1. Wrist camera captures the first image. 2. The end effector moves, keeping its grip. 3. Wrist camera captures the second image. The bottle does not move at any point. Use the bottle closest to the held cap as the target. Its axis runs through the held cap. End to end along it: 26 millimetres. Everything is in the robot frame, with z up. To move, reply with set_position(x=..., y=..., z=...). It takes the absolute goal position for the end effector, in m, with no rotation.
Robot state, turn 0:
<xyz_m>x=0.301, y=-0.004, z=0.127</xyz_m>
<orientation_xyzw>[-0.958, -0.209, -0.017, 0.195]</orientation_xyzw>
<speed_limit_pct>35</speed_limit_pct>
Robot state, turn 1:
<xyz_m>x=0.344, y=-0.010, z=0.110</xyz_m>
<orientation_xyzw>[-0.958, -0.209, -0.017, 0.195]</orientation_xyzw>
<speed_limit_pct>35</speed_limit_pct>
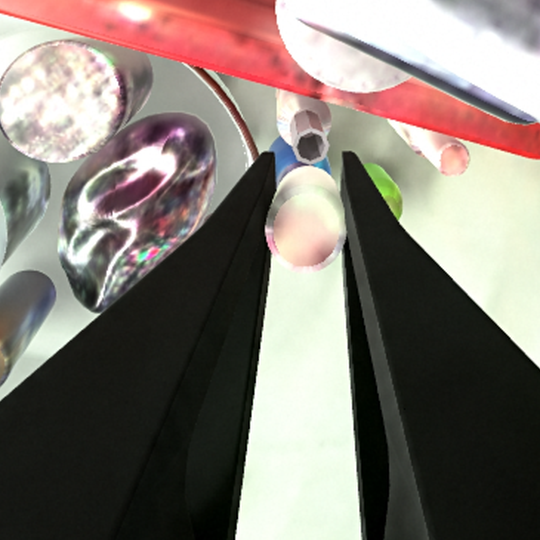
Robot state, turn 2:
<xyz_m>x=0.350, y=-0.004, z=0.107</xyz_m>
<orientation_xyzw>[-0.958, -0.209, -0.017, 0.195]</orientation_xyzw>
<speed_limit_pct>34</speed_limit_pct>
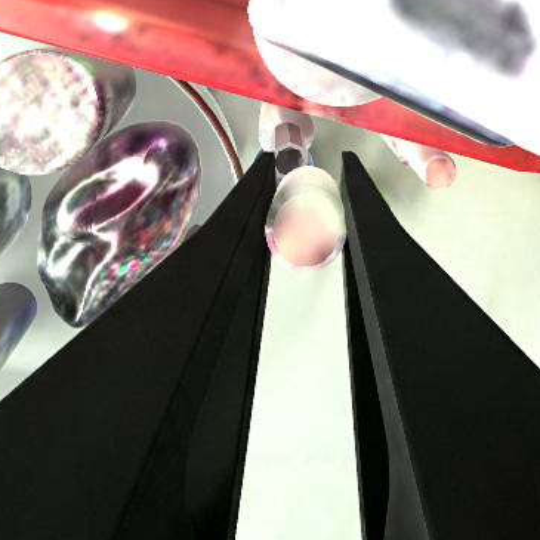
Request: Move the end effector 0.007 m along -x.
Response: set_position(x=0.343, y=-0.004, z=0.107)
